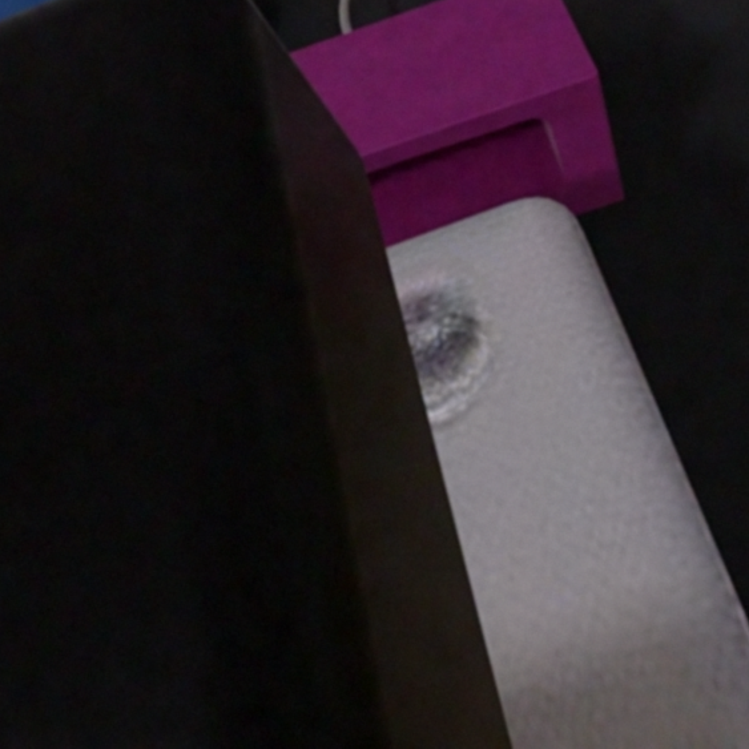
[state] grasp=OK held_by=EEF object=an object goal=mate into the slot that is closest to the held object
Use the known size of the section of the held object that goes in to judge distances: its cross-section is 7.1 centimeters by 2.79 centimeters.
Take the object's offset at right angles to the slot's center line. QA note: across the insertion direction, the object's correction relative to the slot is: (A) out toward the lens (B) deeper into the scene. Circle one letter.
B

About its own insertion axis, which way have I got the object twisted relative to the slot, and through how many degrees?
Counterclockwise, through 2 degrees.

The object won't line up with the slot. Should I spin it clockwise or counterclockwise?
Spin it 2° clockwise.

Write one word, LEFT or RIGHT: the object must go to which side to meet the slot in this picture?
RIGHT

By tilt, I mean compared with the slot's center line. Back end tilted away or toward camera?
toward

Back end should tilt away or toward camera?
away
